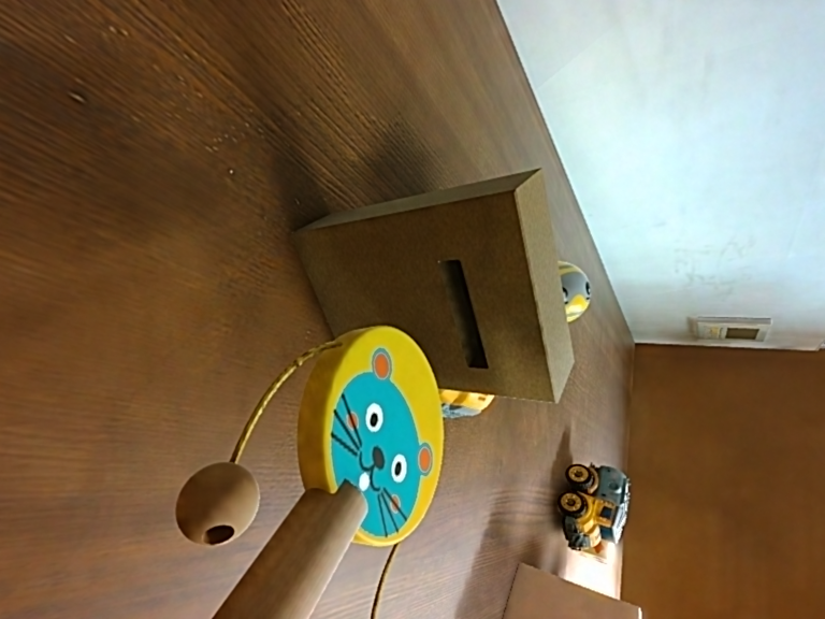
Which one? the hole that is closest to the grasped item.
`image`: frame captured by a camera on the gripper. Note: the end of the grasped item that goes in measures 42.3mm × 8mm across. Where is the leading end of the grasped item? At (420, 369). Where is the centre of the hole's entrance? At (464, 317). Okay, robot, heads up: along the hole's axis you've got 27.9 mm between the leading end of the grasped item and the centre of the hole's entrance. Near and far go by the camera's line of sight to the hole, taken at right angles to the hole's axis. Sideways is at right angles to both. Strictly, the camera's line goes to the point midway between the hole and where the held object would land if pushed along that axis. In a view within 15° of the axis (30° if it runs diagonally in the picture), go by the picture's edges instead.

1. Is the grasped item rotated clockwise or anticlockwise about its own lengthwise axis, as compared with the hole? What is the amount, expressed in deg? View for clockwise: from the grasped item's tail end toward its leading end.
anticlockwise, 5°

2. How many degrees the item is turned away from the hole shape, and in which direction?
5° counterclockwise

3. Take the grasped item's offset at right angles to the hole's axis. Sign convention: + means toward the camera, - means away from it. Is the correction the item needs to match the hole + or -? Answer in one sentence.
The correction is +.

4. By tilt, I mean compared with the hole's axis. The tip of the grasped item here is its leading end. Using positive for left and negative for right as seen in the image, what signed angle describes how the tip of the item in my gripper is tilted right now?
5°

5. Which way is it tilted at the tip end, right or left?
left

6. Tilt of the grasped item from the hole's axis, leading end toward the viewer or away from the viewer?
away

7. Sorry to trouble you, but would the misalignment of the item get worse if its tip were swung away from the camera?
Yes

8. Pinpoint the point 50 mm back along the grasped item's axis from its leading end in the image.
(331, 510)

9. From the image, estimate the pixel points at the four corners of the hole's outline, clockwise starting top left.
(437, 261), (459, 259), (489, 369), (467, 367)

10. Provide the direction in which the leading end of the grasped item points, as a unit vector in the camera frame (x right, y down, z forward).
[0.38, -0.46, 0.80]

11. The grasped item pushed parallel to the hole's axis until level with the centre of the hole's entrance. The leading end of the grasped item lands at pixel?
(459, 323)
